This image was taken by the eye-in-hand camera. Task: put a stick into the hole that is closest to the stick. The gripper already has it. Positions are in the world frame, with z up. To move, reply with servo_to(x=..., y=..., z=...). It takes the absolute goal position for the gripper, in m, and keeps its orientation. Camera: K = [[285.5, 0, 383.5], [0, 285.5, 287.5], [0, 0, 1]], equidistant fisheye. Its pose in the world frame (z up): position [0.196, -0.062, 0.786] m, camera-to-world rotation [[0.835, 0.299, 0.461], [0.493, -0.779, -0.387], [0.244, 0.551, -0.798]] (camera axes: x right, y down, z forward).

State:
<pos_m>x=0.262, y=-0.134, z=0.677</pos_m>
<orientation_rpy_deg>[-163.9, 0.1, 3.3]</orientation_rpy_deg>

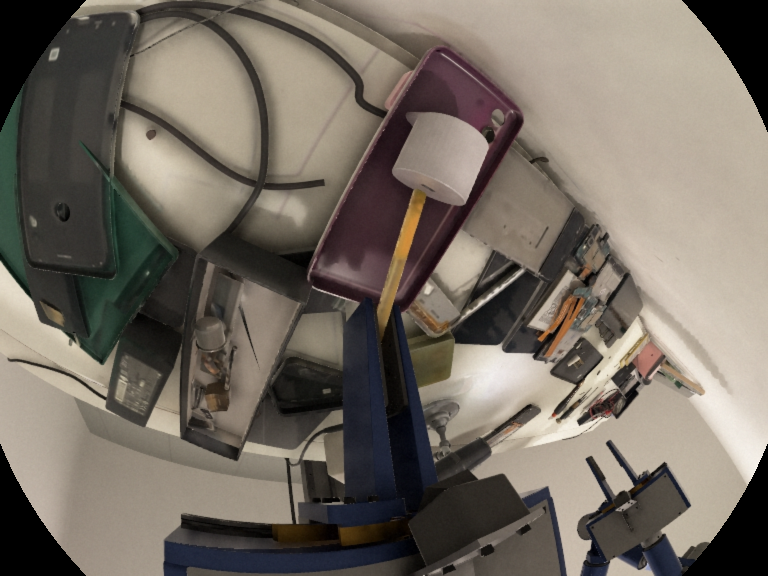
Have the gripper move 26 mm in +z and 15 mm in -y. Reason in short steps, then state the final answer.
Now at x=0.262, y=-0.134, z=0.677
Move by x=0.000, y=-0.015, z=0.026
x: 0.262 + 0.000 = 0.262
y: -0.134 - 0.015 = -0.149
z: 0.677 + 0.026 = 0.703
Final answer: servo_to(x=0.262, y=-0.149, z=0.703)
